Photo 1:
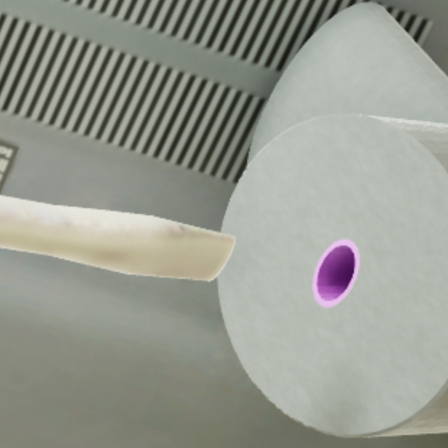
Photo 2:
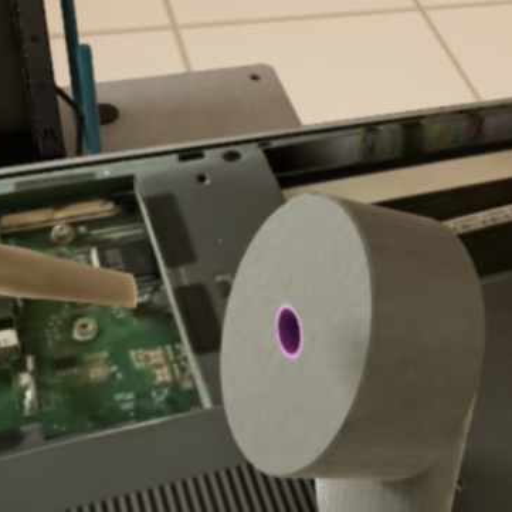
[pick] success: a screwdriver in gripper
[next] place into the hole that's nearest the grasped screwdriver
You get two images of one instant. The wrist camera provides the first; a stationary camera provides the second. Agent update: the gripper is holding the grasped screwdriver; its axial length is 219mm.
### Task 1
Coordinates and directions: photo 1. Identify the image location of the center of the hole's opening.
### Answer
(335,273)
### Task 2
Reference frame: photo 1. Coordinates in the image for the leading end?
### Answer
(222,258)
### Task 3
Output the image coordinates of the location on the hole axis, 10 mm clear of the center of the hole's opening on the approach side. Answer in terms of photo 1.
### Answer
(291,272)
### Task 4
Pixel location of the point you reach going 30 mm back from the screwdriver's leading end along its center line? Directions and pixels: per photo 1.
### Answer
(65,234)
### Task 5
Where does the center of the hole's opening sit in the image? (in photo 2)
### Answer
(289,331)
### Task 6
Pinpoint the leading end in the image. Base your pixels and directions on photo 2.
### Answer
(134,291)
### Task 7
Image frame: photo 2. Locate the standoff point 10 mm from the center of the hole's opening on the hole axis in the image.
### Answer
(236,324)
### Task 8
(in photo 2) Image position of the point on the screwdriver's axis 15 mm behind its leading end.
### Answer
(34,275)
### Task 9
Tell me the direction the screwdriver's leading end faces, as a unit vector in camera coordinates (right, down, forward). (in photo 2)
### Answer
[0.79, 0.20, 0.58]
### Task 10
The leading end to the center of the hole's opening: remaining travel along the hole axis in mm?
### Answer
28 mm
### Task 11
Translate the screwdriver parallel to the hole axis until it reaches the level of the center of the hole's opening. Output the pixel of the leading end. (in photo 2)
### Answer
(287,312)
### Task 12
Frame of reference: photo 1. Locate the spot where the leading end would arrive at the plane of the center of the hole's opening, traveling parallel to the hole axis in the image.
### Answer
(351,262)
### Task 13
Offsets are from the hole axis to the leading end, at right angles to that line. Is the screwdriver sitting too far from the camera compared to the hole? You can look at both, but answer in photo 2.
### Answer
Yes
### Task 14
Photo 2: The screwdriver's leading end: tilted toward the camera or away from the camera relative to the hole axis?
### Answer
Toward
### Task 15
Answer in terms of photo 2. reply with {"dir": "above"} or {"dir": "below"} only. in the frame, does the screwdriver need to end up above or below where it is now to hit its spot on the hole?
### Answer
{"dir": "below"}
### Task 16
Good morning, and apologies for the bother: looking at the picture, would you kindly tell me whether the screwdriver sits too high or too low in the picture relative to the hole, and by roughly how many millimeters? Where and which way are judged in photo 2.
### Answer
Too high, by 3 mm
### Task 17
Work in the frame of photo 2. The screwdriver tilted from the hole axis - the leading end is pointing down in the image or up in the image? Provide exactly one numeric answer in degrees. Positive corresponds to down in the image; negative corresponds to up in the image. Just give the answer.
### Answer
1
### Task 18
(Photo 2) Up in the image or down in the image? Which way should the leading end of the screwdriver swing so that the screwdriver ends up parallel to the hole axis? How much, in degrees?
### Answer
Up, 1°
